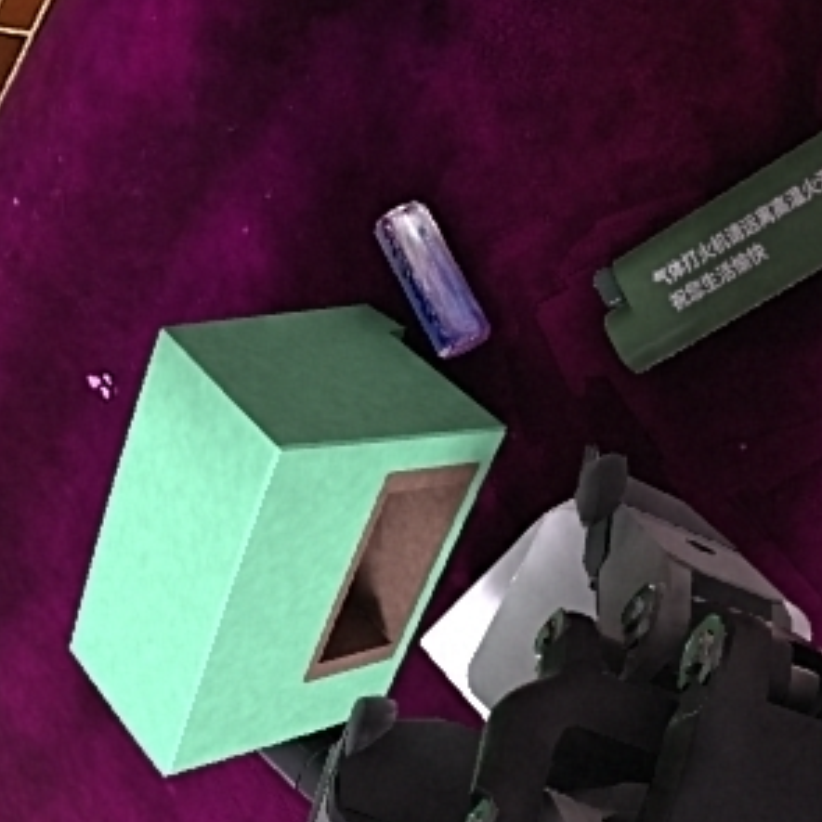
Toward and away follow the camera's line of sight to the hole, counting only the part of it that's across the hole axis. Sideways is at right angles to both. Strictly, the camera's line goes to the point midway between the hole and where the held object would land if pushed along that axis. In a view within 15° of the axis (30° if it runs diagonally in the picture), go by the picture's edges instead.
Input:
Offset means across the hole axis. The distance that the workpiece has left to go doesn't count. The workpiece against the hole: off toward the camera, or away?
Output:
toward the camera

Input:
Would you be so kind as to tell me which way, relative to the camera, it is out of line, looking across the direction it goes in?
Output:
Toward the camera

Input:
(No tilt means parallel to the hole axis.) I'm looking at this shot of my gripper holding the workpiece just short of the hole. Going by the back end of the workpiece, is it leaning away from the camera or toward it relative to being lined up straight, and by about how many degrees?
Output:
Away from the camera, 4.3°

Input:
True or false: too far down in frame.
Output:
False

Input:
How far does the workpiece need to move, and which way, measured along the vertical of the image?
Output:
18.4 mm toward the bottom
